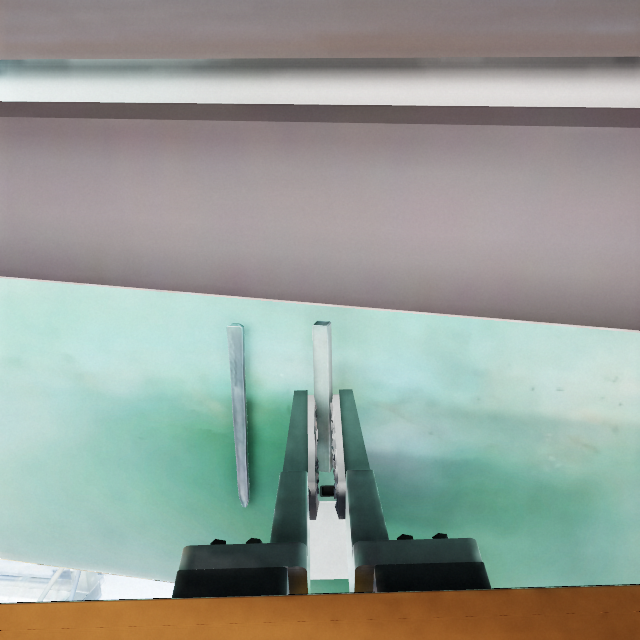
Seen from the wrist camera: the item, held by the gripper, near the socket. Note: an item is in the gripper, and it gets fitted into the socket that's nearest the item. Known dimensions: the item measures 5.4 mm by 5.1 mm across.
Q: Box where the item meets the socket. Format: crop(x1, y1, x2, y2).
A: crop(270, 360, 420, 510)
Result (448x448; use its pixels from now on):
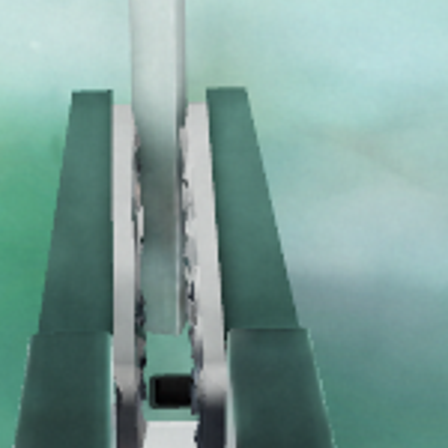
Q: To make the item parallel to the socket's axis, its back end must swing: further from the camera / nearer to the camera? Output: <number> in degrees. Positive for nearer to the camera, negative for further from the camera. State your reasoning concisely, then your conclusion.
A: Leading end at (164, 322)
30 mm back along its center line: (159, 81)
If it were straight, that would be at (157, 76)
The difference has a component of 4.8 px nearer to the camera
At about 3.27 px/mm, that's 4.8 / 3.27 = 1.5 mm
Its back end leans asin(1.5 / 30) = 3° that way, so its leading end points further from the camera
So: -3
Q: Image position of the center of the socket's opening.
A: (179, 391)
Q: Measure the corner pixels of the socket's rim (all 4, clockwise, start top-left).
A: (155, 377), (204, 376), (205, 404), (155, 405)
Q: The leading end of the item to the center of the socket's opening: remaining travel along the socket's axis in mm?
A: 8.9 mm
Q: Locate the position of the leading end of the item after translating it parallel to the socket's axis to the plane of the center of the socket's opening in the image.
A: (166, 392)
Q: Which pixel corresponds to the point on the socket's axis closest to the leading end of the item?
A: (178, 321)
